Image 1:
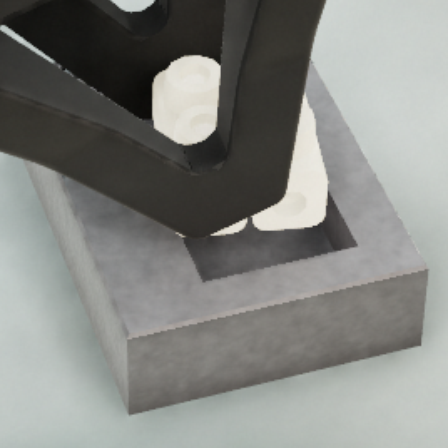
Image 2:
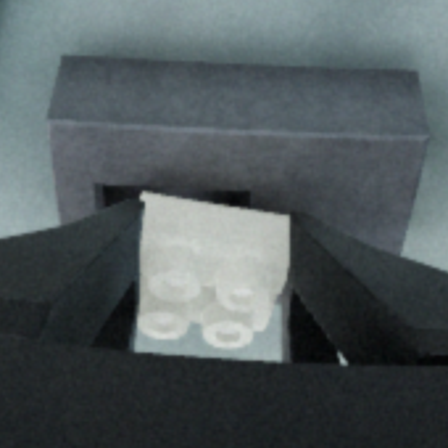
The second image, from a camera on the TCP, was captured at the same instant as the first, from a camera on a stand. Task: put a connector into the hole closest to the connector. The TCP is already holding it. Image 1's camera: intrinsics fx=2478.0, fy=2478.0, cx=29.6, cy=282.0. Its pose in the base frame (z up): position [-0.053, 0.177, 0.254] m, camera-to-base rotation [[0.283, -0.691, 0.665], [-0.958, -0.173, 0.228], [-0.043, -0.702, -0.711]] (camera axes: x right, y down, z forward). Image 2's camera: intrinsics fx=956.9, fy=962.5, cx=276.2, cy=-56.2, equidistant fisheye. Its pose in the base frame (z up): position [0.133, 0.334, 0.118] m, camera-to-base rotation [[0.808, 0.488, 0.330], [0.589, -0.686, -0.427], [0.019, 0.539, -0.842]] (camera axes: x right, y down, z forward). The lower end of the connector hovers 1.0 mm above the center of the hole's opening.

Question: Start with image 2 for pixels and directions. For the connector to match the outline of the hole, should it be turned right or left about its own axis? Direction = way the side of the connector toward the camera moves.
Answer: Left
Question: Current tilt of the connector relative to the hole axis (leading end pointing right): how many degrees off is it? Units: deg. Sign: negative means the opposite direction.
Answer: 0
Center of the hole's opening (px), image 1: [250, 203]
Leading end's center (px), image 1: [236, 174]
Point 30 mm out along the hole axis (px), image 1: [255, 36]
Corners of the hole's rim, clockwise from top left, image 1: [146, 162], [295, 129], [358, 246], [202, 282]
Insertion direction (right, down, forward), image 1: [0.04, 0.70, 0.71]
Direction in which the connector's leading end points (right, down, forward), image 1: [0.03, 0.70, 0.71]
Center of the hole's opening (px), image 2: [173, 233]
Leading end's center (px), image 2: [205, 239]
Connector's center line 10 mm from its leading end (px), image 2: [203, 288]
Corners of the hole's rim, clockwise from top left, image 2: [93, 183], [253, 191], [246, 278], [101, 270]
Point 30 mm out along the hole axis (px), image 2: [162, 391]
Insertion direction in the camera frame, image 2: [-0.02, -0.54, 0.84]
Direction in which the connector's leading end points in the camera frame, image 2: [-0.02, -0.55, 0.83]
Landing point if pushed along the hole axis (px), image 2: [205, 234]
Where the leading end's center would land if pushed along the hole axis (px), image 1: [236, 179]
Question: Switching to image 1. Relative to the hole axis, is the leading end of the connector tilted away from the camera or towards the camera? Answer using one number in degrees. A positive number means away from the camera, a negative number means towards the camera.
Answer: 0
